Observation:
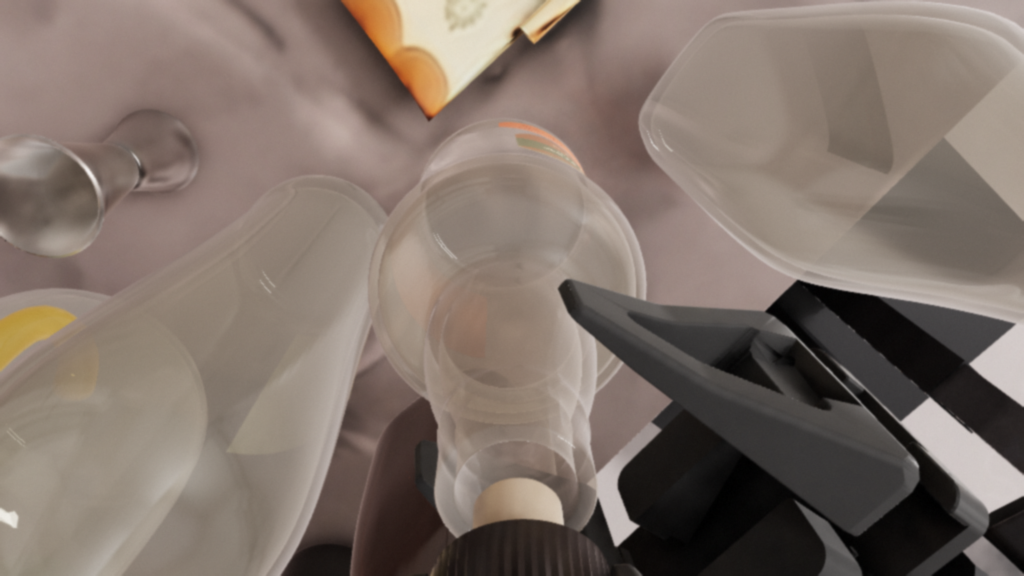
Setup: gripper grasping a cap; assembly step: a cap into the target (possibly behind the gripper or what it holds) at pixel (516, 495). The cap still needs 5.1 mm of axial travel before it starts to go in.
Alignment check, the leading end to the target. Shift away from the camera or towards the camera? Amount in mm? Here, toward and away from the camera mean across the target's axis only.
Away, 1.6 mm
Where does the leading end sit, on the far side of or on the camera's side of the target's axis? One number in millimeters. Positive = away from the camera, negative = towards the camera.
-1.6
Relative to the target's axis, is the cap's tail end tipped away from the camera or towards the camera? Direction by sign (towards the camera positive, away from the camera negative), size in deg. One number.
-8
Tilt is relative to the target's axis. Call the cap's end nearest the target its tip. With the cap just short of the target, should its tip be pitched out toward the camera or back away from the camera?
Back away from the camera
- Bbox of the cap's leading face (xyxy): [473, 474, 561, 538]
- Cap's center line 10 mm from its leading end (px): (519, 554)
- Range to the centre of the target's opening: 13.0 cm
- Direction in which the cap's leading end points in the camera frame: [-0.03, -0.48, 0.87]
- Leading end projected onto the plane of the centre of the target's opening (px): (516, 488)
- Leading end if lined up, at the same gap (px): (517, 514)
